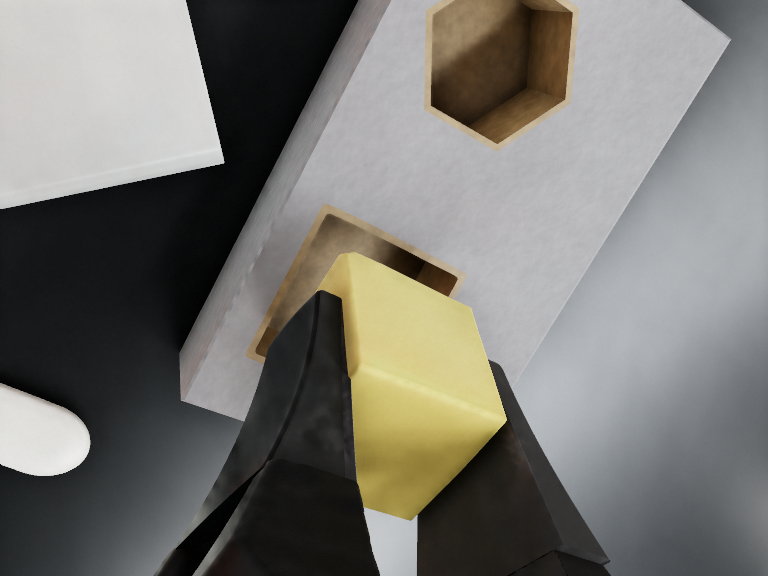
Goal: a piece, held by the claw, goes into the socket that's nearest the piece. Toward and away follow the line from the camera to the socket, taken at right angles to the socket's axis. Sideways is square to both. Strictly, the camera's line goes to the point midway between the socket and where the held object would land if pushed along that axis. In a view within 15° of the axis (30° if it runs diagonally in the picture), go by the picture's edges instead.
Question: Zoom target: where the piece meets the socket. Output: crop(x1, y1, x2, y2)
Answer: crop(110, 130, 550, 570)
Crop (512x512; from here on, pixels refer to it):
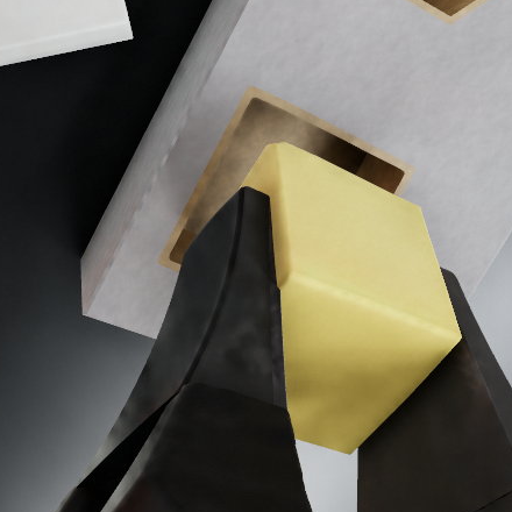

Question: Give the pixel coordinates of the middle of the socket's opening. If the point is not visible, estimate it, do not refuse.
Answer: (289,215)

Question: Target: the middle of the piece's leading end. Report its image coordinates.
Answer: (302,234)

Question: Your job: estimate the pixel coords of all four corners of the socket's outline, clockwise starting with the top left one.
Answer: (253,95), (409,169), (320,321), (164,262)

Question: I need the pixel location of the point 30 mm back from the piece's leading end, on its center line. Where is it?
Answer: (321,348)

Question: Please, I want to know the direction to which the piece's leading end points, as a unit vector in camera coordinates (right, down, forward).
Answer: [-0.12, -0.59, 0.80]

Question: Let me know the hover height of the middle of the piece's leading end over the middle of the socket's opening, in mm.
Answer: 11.9 mm

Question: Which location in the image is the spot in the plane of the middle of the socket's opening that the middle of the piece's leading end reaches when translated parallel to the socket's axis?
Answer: (289,211)

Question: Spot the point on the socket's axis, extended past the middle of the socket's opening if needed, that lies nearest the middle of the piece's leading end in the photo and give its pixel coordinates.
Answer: (302,239)

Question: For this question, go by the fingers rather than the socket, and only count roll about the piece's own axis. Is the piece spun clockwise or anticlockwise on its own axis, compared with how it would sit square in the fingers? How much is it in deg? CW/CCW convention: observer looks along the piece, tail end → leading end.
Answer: anticlockwise, 1 degree

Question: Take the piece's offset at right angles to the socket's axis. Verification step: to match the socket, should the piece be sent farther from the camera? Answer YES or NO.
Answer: YES

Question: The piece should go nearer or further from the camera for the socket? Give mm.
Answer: Further, 0.9 mm.

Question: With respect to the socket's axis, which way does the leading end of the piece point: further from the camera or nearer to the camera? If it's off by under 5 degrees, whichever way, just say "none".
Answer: nearer

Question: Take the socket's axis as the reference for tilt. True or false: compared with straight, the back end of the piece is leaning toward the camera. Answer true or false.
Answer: false

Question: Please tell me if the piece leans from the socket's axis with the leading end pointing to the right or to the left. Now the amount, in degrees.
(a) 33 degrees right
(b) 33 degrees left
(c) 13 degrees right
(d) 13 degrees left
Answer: c

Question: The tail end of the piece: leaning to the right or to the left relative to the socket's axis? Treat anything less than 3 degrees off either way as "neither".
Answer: left

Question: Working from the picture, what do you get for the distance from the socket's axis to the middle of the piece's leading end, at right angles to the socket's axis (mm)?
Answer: 1.0 mm
